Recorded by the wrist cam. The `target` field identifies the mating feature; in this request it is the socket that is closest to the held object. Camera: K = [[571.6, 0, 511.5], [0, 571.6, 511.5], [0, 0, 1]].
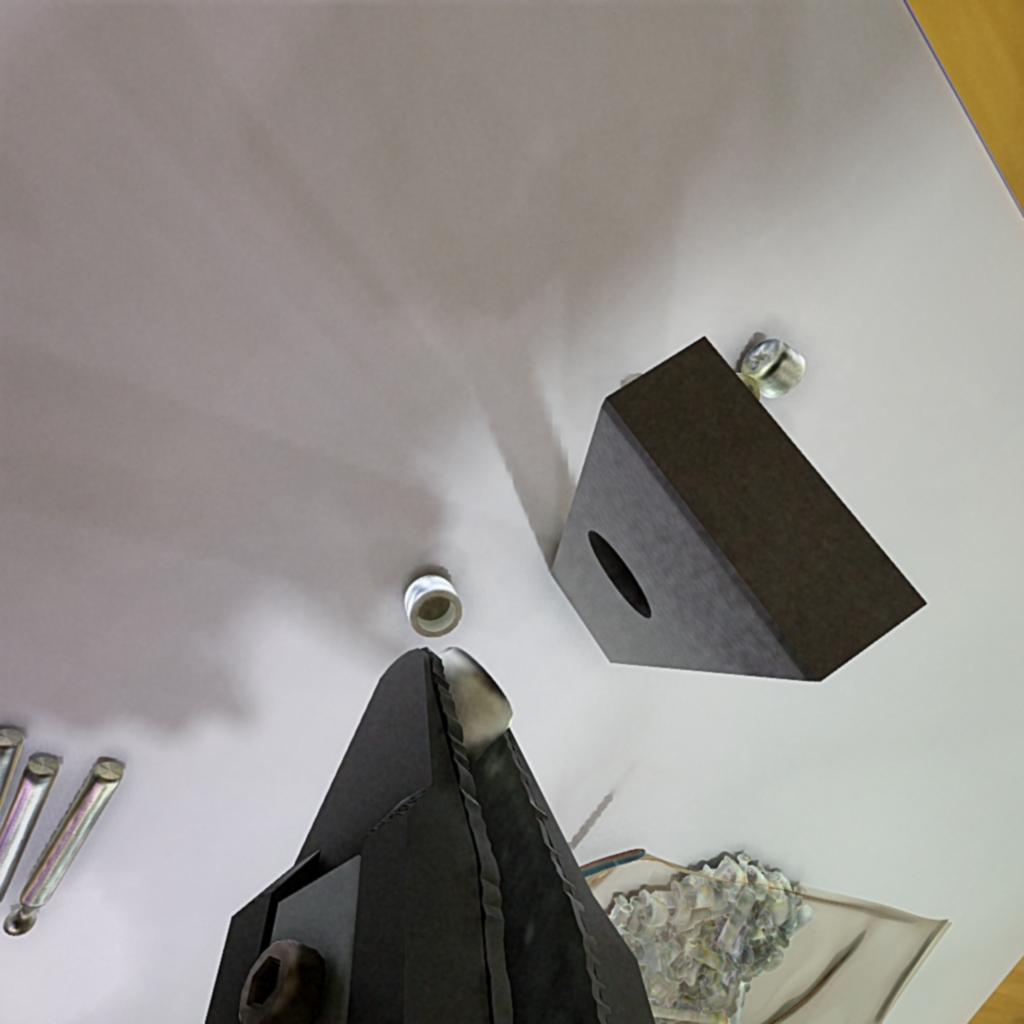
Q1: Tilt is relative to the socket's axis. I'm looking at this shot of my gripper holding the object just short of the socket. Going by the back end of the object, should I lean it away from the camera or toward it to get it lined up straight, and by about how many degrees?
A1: Away from the camera, 13°
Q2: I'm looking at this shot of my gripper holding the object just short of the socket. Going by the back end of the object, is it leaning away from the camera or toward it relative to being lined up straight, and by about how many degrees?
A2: Toward the camera, 13°
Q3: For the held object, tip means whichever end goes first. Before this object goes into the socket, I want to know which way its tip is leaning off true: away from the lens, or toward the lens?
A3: Away from the lens
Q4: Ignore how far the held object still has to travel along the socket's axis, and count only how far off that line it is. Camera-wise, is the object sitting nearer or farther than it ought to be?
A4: nearer
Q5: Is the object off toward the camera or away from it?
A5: toward
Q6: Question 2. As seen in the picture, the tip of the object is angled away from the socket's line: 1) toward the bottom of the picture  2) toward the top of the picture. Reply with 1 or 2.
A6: 2
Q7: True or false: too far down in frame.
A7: True
